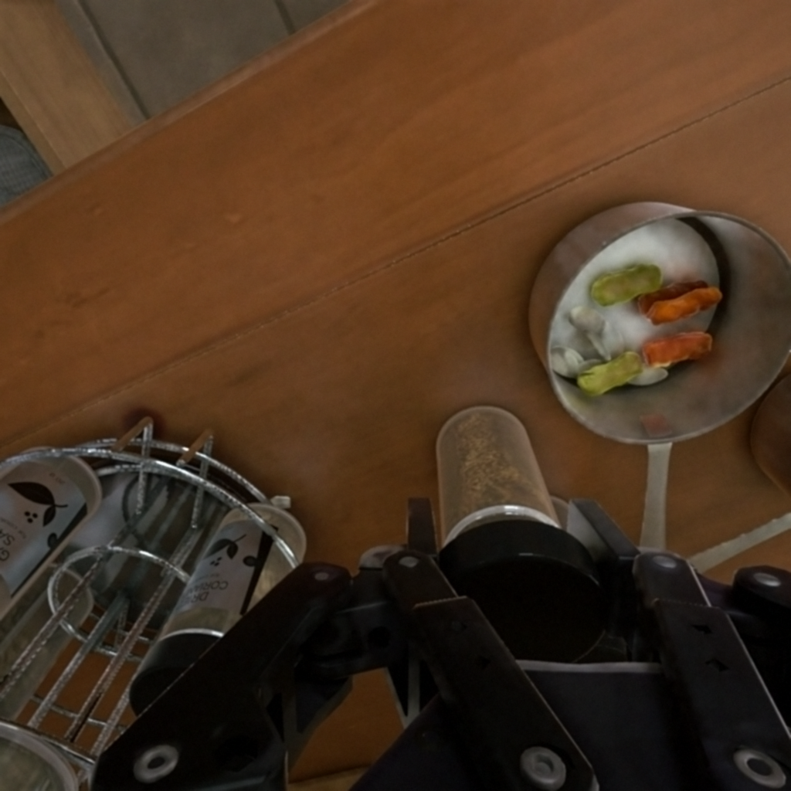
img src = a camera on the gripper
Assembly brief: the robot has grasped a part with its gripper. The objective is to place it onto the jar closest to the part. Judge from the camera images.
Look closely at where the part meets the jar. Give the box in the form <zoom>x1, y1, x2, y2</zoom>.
<zoom>240, 280, 710, 750</zoom>
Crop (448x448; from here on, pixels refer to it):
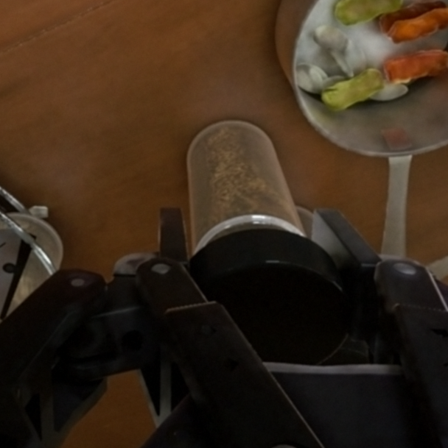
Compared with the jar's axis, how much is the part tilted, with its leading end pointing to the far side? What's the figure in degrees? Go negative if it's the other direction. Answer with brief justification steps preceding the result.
If it were straight, the part would be seen about 45° from end-on
It's seen about 48° from end-on
Its tail end leans 48 - 45 = 3° to the far side, so its leading end points to the near side
=> -3
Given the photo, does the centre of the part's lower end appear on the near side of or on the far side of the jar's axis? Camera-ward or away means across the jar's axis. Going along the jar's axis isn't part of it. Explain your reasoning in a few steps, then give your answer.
Leading end at (258, 288), jar at (252, 267)
Gap along the axis ≈ 33.3 mm
Pushed straight on, it lands at (242, 215)
Its miss has a component of 52.1 px to the near side
Scale that way ≈ 2.25 px/mm
Offset = 52.1 / 2.25 = 23.2 mm
=> Near side
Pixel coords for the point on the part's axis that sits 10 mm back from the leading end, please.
(263, 317)
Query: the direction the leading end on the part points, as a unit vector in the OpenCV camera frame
[0.04, -0.47, 0.88]
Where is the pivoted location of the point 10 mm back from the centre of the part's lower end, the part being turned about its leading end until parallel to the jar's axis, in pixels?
(263, 316)
